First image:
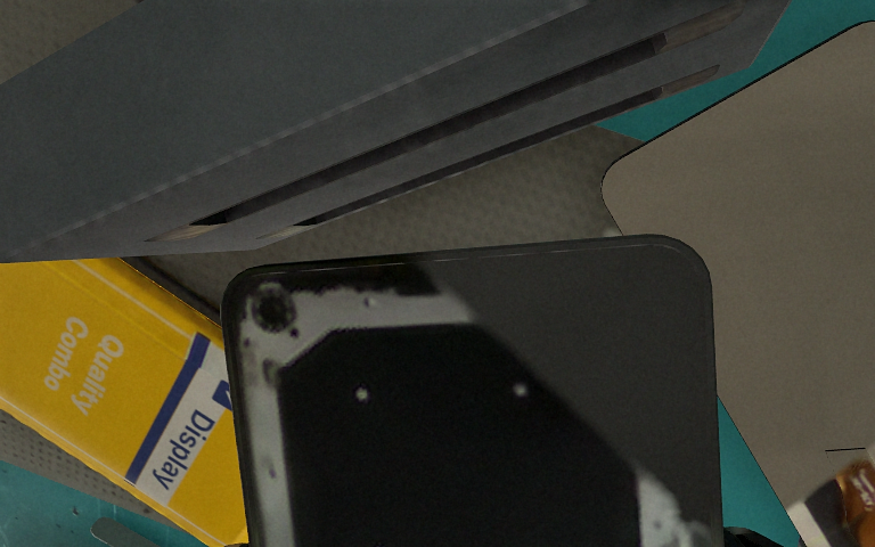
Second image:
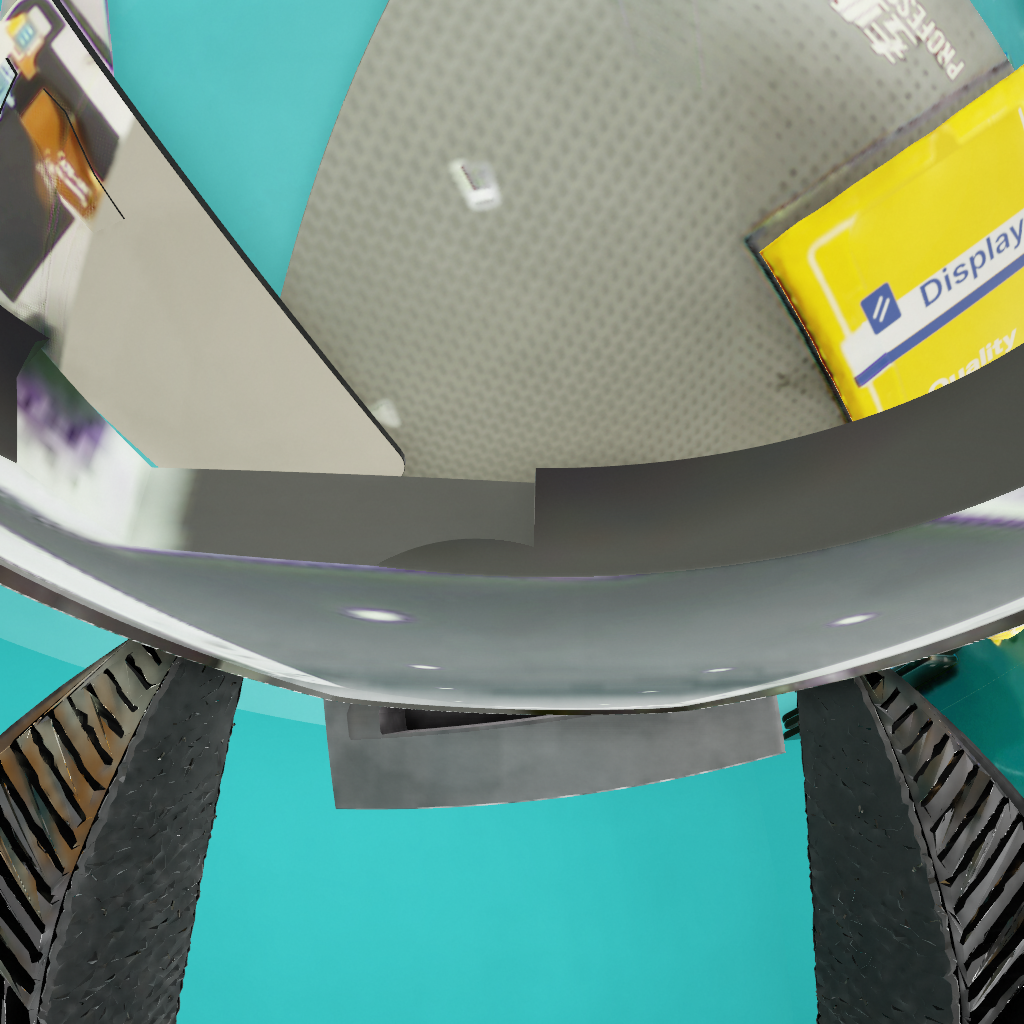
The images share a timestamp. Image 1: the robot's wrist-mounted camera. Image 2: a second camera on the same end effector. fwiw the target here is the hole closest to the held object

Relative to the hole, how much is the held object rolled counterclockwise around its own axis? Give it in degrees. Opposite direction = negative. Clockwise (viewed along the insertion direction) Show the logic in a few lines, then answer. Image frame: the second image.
Across its leading end, its midline runs from (354, 694) to (662, 703)
Matched to the hole, that would run from (354, 718) to (660, 680)
So it's rolled about 9° clockwise
Final answer: -9
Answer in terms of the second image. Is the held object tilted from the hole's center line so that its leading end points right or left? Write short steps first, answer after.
Leading end at (510, 704)
50 mm back along its center line: (528, 683)
If it were straight, that would be at (440, 714)
The difference has a component of 85.9 px right
At about 7.72 px/mm, that's 85.9 / 7.72 = 11.1 mm
Its tail end leans asin(11.1 / 50) = 13° that way, so its leading end points left
Final answer: Left
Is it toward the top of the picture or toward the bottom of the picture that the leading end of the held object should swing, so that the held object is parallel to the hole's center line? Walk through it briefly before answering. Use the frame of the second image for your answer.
Leading end at (510, 704)
50 mm back along its center line: (528, 683)
If it were straight, that would be at (440, 714)
The difference has a component of 32.3 px toward the top of the picture
At about 7.77 px/mm, that's 32.3 / 7.77 = 4.2 mm
Its tail end leans asin(4.2 / 50) = 5° that way, so its leading end points toward the bottom of the picture
Final answer: Up
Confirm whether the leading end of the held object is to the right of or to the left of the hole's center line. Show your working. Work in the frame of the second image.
Leading end at (510, 704), hole at (530, 702)
Gap along the axis ≈ 17.8 mm
Pushed straight in, it lands at (523, 702)
Its miss has a component of 6.9 px left
Scale that way ≈ 3.97 px/mm
Offset = 6.9 / 3.97 = 1.7 mm
Final answer: Left
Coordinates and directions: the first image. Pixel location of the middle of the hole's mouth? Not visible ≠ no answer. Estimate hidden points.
(403, 146)
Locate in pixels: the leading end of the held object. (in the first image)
(445, 249)
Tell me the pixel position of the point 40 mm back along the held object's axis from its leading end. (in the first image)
(467, 492)
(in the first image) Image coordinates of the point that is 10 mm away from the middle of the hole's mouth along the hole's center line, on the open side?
(421, 206)
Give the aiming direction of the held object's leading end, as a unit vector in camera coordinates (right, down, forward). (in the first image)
[-0.09, -0.99, -0.10]
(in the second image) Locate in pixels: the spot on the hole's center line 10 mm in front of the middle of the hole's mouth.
(523, 704)
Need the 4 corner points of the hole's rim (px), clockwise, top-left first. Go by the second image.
(377, 702), (689, 657), (695, 691), (380, 734)
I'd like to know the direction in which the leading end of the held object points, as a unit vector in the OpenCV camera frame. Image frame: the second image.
[-0.05, 0.40, 0.91]
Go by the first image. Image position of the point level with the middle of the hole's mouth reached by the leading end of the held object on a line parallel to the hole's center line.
(413, 142)
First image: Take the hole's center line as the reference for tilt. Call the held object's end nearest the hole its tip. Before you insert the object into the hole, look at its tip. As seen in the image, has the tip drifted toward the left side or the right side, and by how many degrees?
The right side, 12 degrees
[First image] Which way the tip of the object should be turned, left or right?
It should be turned to the left.
